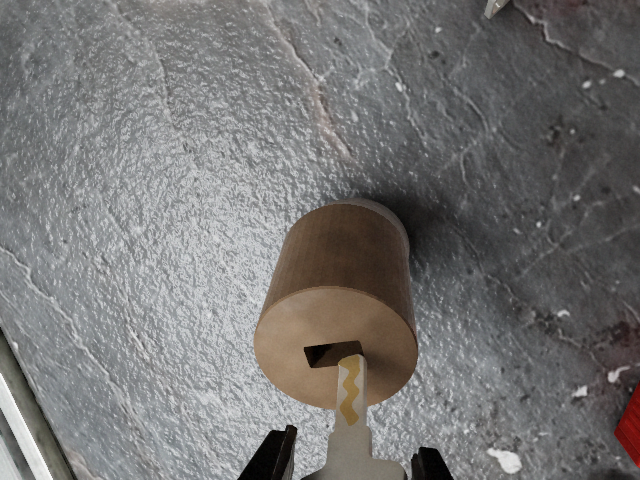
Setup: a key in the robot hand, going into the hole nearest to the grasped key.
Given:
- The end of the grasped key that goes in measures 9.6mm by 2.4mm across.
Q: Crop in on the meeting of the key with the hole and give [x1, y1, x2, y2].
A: [230, 270, 440, 480]
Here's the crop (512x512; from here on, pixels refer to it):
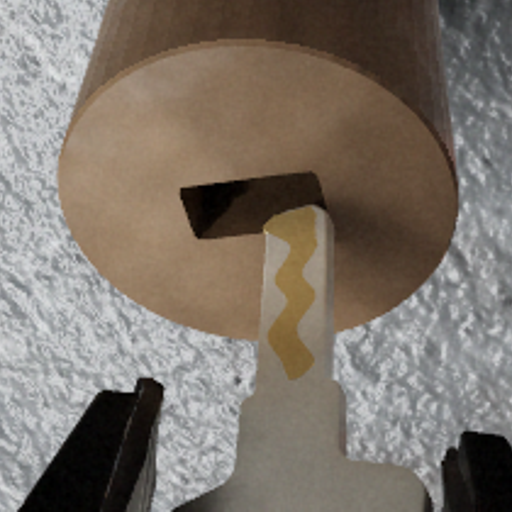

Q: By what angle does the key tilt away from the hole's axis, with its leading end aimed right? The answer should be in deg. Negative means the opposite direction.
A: 0

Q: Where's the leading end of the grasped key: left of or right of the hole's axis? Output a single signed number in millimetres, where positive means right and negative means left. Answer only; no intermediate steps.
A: 5

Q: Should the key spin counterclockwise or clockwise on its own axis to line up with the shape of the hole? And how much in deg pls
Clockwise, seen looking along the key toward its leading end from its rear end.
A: Clockwise, 10 deg

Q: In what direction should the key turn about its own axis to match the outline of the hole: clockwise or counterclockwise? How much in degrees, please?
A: Clockwise, 10 deg

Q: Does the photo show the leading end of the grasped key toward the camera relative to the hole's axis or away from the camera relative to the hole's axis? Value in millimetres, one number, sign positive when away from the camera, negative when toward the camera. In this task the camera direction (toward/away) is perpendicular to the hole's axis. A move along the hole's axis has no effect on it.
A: 0
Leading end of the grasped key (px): [298, 214]
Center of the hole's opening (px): [254, 206]
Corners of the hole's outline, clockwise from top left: [176, 187], [316, 170], [331, 225], [196, 240]
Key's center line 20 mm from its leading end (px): [291, 371]
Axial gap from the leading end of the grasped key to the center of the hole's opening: 1 mm
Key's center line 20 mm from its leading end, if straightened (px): [290, 371]
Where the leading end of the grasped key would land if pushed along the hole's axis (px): [299, 208]
